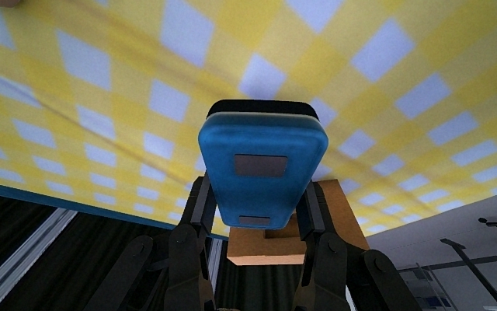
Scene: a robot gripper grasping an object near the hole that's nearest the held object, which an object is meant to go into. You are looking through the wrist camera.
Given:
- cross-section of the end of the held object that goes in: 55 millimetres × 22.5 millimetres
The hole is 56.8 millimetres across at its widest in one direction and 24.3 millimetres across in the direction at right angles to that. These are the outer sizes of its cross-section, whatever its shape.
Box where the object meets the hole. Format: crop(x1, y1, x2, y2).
crop(110, 50, 360, 300)
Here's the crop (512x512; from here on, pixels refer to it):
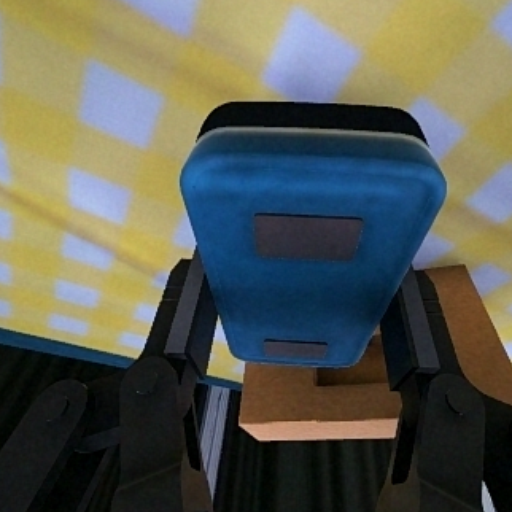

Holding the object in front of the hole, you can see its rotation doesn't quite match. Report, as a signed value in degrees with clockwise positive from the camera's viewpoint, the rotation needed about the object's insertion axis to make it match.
-1.8 degrees

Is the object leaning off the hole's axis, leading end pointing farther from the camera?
yes

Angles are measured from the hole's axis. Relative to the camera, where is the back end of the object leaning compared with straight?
Toward the camera

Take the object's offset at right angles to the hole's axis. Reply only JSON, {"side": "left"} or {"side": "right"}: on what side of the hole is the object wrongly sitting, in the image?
{"side": "left"}

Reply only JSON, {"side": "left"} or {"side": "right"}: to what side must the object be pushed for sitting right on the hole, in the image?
{"side": "right"}

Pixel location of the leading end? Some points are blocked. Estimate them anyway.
(294, 341)

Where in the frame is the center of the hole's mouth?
(366, 358)

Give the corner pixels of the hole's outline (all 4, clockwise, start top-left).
(311, 339), (418, 331), (432, 380), (313, 386)

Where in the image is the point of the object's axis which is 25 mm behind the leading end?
(296, 317)

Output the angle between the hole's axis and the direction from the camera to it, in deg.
21.4

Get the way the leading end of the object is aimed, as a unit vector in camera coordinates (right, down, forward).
[-0.01, 0.68, 0.73]

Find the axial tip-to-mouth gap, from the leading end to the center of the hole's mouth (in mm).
29.0

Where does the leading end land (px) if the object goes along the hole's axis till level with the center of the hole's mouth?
(305, 365)
